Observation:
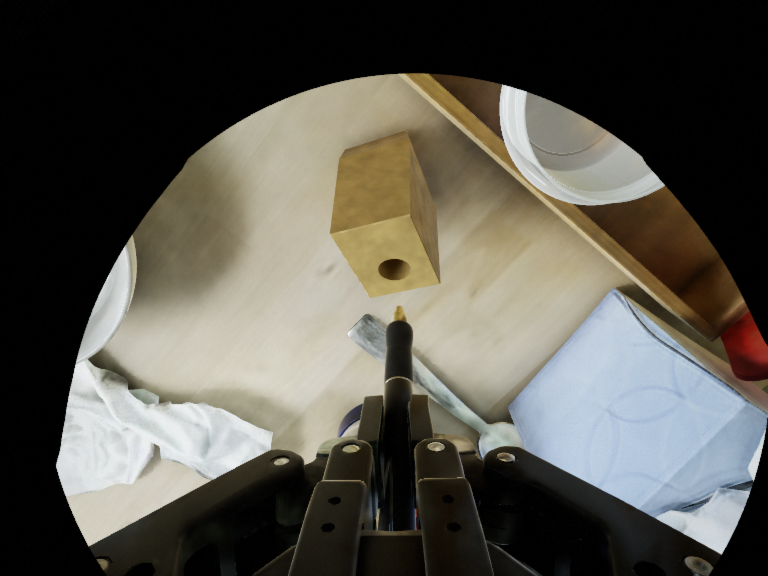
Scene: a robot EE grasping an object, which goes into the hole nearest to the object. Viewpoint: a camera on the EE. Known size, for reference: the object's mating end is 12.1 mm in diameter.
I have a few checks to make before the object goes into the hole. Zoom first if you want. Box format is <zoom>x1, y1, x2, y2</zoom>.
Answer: <zoom>320, 200, 530, 410</zoom>
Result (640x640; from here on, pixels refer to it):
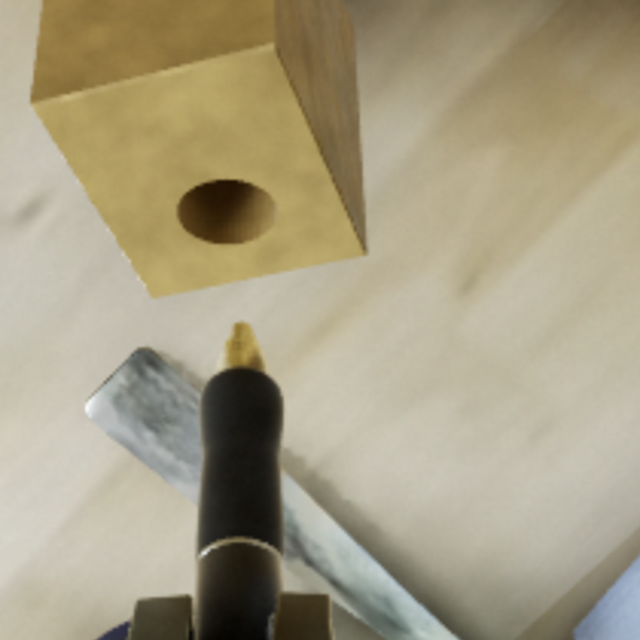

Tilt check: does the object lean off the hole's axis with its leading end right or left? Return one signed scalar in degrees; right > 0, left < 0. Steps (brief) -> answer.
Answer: Leading end at [242, 327]
50 mm back along its center line: [239, 591]
If it were straight, that would be at [240, 638]
The difference has a component of 1.8 px left
At about 7.86 px/mm, that's 1.8 / 7.86 = 0.2 mm
Its rear end leans asin(0.2 / 50) = 0° that way
Final answer: 0

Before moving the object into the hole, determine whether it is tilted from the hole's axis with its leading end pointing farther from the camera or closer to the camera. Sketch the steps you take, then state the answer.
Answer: If it were straight, the object would be seen about 54° from end-on
It's seen about 41° from end-on
Its rear end leans 54 - 41 = 13° closer to the camera, so its leading end points farther from the camera
Final answer: Farther

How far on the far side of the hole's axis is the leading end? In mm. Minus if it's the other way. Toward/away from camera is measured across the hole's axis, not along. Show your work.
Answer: Leading end at [242, 327], hole at [227, 212]
Gap along the axis ≈ 20.7 mm
Pushed straight in, it lands at [242, 221]
Its miss has a component of 8.9 px farther from the camera
Scale that way ≈ 4.12 px/mm
Offset = 8.9 / 4.12 = 2.2 mm
Final answer: 2.2

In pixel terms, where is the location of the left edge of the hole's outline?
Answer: [177, 212]

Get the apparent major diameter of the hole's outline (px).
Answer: 100

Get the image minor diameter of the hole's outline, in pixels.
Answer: 65

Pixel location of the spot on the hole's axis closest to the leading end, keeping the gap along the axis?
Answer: [225, 318]
